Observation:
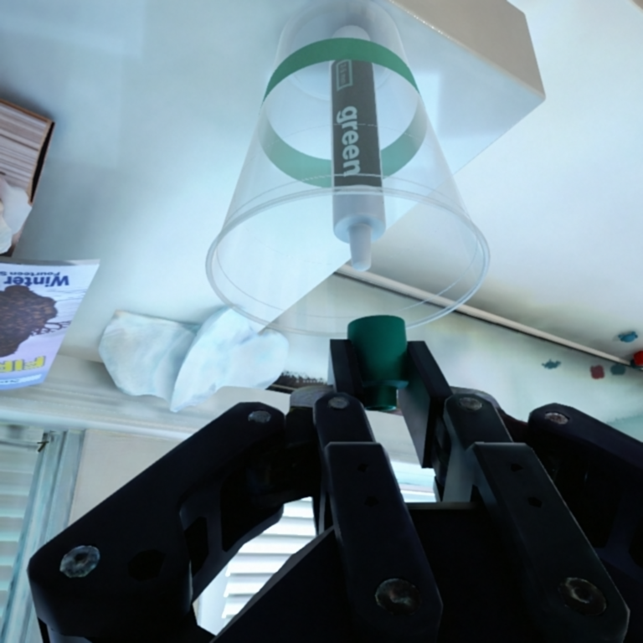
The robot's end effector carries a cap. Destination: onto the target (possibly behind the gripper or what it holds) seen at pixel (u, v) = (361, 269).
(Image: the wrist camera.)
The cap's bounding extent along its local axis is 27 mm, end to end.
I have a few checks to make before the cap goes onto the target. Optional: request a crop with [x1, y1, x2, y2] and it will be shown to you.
[260, 230, 460, 430]
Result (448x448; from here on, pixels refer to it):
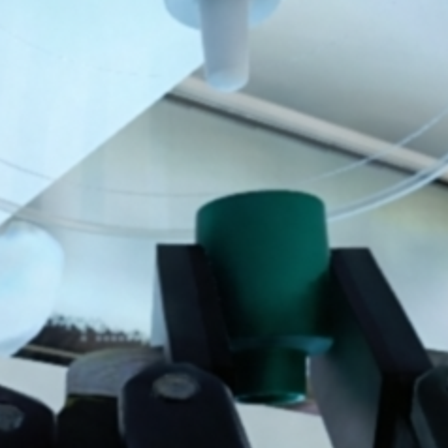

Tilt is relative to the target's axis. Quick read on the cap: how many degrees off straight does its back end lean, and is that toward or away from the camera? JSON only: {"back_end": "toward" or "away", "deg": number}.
{"back_end": "away", "deg": 7}

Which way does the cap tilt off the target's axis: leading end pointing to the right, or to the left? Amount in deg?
1 degree right

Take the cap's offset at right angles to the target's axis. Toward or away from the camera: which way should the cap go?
Toward the camera

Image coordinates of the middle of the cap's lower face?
(259, 207)

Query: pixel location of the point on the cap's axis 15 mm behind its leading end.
(263, 310)

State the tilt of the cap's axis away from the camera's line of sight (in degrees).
72

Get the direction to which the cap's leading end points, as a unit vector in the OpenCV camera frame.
[-0.01, -0.95, 0.32]

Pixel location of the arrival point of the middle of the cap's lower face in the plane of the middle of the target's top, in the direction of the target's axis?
(253, 102)
